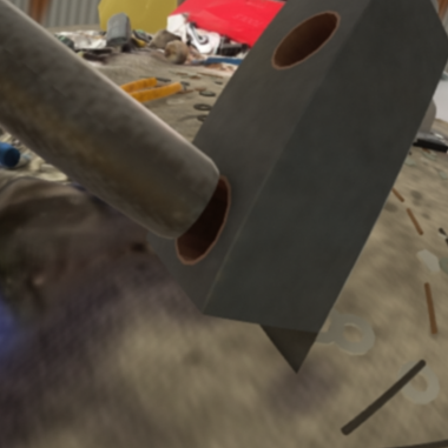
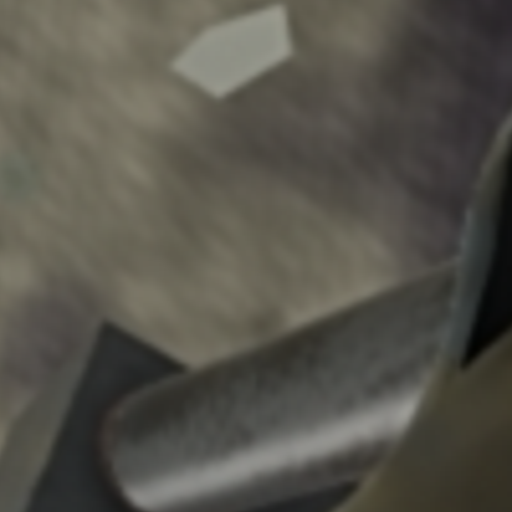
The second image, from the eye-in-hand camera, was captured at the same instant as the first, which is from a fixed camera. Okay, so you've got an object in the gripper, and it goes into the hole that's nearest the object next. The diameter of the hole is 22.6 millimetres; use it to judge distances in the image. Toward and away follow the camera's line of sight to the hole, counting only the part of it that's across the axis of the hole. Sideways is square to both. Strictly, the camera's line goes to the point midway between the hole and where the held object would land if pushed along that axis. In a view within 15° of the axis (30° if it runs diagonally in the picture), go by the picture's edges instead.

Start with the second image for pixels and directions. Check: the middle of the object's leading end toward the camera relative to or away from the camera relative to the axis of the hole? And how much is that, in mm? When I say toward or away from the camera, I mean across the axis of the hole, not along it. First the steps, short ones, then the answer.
The second image: leading end at (169, 456), hole at (176, 461)
The first image: leading end at (192, 203), hole at (200, 218)
Let g be the gap along the axis, d the offset away from the second image's camera, and s the offset to the right in the second image
s ≈ -1.2 mm
In the second image it looks -0.3 mm out along the axis: 0.55 g + 0.84 d = -0.3
In the first image it looks 3.1 mm out along the axis: 0.89 g + 0.21 d + 0.41 s = 3.1
Solving: g = 4.9 mm, d = -3.5 mm
So: toward, 3.5 mm
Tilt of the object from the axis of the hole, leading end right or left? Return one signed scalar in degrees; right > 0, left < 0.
-11
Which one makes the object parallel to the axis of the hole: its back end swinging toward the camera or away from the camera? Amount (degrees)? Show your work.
Leading end at (169, 456)
50 mm back along its center line: (351, 394)
If it were straight, that would be at (319, 317)
The difference has a component of 25.8 px toward the camera
At about 5.82 px/mm, that's 25.8 / 5.82 = 4.4 mm
Its back end leans asin(4.4 / 50) = 5° that way, so its leading end points away from the camera
So: away, 5°
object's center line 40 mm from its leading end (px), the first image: (58, 105)
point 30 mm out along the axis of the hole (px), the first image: (92, 170)
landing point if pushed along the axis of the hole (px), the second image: (156, 468)
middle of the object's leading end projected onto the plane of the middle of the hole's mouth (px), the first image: (208, 210)
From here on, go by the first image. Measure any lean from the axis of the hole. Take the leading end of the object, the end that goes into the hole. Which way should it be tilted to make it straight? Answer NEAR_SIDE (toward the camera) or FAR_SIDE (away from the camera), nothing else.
FAR_SIDE
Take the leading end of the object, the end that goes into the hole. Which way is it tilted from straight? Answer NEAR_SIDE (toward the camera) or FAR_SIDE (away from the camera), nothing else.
NEAR_SIDE
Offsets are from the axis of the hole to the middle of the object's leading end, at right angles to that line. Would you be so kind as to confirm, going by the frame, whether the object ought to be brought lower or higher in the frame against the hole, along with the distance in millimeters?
Lower, 2.6 mm
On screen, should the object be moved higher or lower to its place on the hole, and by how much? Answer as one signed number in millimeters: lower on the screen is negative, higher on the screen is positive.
-2.6 mm
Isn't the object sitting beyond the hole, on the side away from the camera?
No
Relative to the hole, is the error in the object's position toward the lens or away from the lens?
Toward the lens
